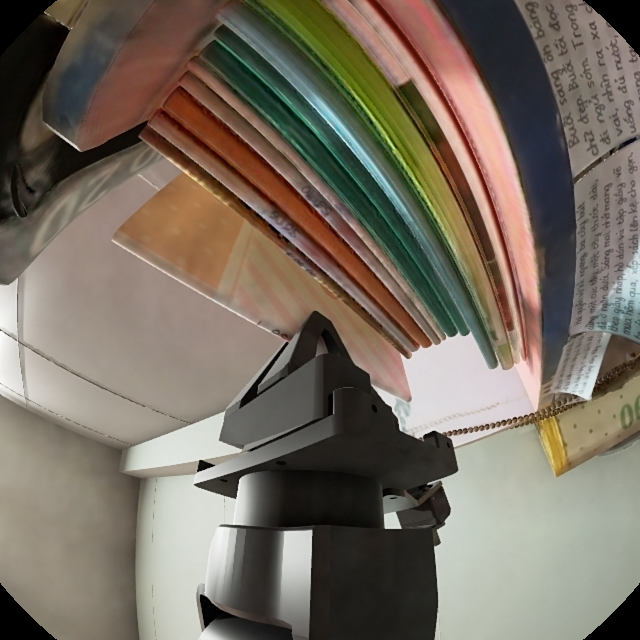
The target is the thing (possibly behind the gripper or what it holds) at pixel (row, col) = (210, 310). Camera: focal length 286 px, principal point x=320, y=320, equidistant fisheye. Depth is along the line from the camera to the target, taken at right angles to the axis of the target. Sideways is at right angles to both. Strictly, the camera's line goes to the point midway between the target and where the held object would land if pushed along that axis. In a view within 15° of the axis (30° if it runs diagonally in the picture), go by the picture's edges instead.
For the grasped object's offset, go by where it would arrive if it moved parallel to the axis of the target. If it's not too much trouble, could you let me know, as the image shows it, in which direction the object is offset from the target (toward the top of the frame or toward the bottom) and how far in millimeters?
Toward the bottom of the frame, 26.1 mm
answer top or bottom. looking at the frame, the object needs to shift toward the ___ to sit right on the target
top
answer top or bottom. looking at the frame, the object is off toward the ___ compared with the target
bottom
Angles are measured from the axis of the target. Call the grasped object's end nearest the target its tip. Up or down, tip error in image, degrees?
Up 9°
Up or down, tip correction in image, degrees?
Down 9°
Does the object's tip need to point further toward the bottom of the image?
Yes
